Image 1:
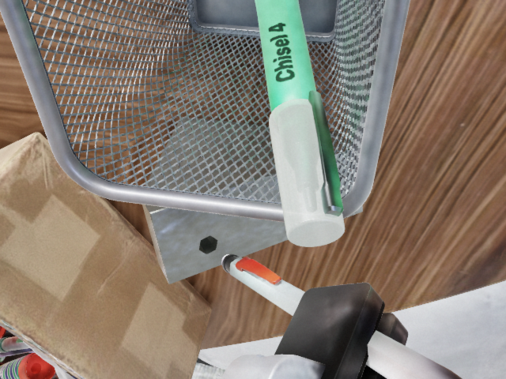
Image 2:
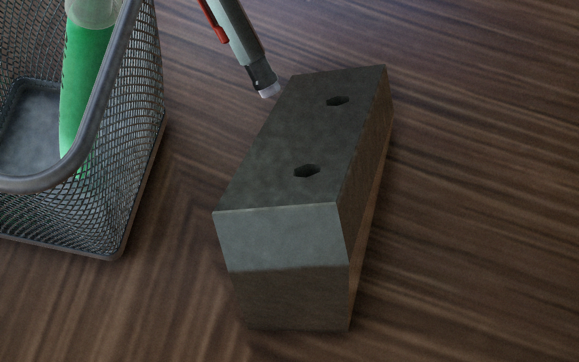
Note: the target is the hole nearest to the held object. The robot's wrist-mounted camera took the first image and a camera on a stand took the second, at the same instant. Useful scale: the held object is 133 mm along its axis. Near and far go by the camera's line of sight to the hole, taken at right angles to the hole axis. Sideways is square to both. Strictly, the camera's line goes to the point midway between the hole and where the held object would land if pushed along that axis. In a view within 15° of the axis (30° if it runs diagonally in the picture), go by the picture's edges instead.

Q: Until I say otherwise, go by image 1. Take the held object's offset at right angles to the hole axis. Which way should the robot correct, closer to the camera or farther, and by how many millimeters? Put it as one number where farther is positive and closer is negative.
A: +5 mm

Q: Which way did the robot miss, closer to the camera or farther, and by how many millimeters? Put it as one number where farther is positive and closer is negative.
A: -5 mm

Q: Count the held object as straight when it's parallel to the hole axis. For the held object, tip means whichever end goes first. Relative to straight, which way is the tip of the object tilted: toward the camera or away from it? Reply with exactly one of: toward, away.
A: away

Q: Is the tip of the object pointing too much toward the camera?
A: No
